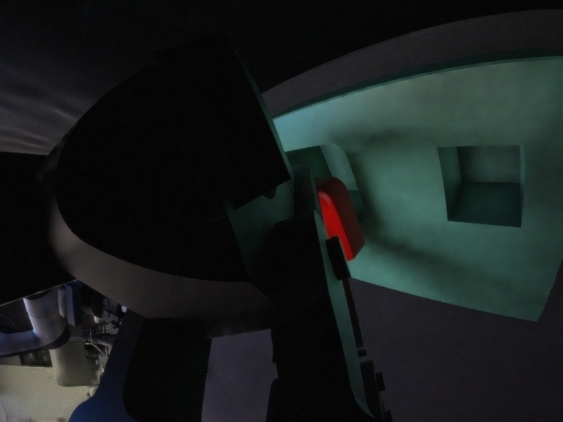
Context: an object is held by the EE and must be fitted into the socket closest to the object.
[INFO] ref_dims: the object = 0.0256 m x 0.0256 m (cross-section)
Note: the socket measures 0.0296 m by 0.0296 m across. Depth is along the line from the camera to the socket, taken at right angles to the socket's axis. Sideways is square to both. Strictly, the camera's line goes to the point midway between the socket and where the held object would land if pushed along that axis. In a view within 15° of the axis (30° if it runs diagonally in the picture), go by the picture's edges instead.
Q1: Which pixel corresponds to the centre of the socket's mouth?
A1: [322, 186]

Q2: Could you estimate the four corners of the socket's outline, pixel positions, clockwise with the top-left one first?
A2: [278, 152], [341, 141], [369, 224], [308, 217]

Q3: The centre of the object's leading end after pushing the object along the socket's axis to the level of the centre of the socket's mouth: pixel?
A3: [339, 197]

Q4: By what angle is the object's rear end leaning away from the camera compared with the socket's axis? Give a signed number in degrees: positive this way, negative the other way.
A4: -1

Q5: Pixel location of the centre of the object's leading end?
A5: [324, 211]

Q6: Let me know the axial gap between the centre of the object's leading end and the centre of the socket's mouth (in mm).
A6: 9

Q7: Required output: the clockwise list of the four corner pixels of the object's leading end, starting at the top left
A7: [282, 178], [343, 174], [368, 248], [310, 238]

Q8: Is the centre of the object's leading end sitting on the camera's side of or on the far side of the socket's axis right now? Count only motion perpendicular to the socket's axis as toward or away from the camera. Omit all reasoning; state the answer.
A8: camera's side

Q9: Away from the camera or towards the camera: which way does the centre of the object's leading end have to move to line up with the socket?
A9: away

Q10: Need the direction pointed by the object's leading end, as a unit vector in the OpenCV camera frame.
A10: [0.66, -0.56, 0.49]

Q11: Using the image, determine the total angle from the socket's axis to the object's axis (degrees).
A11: 1
